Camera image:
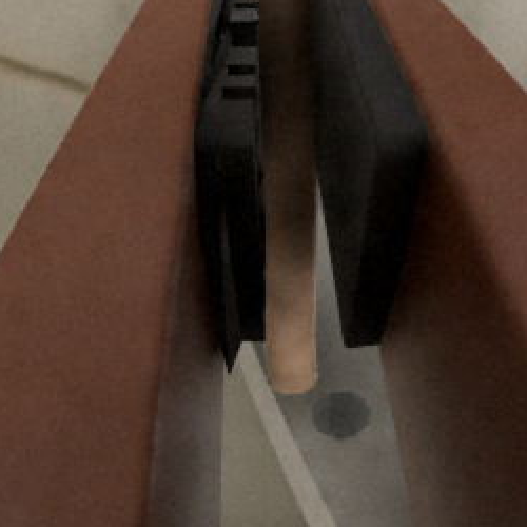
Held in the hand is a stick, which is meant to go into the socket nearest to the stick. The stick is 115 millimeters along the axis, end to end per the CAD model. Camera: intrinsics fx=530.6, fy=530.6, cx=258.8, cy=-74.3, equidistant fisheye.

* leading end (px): (292, 379)
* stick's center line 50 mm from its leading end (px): (283, 68)
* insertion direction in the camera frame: [0.03, 0.98, 0.18]
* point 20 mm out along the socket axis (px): (351, 350)
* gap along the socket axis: 6 mm
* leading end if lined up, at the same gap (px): (344, 397)
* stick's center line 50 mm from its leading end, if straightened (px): (293, 109)
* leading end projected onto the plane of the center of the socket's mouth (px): (292, 397)
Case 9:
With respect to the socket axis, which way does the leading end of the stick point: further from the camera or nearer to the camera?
nearer
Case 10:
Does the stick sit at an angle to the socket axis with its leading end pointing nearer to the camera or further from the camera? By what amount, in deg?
nearer, 15.3 degrees
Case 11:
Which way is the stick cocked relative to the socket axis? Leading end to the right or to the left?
right
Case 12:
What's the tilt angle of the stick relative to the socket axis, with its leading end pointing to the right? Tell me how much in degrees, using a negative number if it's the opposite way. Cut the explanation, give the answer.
2.5
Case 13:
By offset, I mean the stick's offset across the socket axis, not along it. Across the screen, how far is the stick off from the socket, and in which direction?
8 mm to the left
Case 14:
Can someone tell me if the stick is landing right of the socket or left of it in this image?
It's landing left of it.
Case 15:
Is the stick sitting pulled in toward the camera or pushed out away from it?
Pushed out away from the camera, 3 mm.
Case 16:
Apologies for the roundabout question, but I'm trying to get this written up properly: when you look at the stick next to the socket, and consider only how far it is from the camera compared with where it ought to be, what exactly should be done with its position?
Move it closer to the camera
